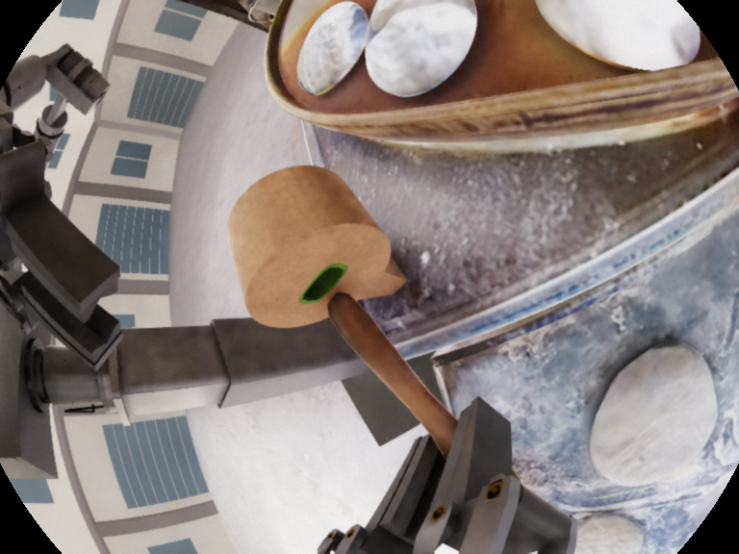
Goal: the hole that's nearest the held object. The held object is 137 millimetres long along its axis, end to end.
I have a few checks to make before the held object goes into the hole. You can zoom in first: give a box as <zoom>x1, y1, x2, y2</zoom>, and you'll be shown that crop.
<zoom>220, 250, 430, 460</zoom>
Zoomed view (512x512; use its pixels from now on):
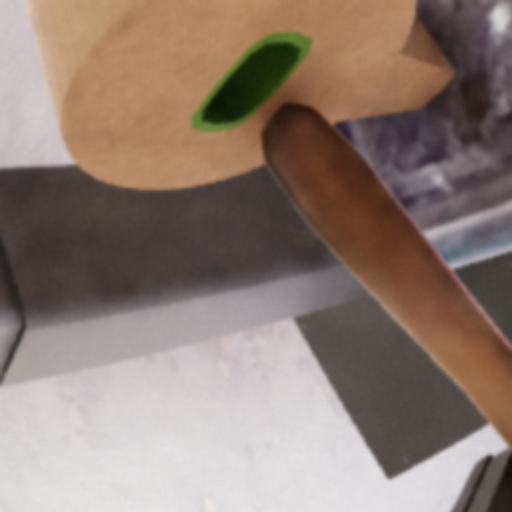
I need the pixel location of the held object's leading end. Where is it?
[274, 116]
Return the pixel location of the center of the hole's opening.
[250, 85]
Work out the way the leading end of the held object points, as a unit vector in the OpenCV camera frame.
[-0.63, -0.68, 0.38]
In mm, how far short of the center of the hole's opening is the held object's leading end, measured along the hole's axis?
1 mm
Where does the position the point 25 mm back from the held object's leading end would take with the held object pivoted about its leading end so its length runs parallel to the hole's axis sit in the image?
[325, 212]
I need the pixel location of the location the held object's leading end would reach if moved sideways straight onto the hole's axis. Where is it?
[252, 89]
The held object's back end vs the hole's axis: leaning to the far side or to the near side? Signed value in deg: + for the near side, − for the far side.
-2.7
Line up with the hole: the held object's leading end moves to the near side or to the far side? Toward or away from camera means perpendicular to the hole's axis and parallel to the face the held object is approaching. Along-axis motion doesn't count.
Near side
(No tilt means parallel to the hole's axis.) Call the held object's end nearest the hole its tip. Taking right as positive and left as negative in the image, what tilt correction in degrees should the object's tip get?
10.3°
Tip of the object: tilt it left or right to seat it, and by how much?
Right by 10.3°
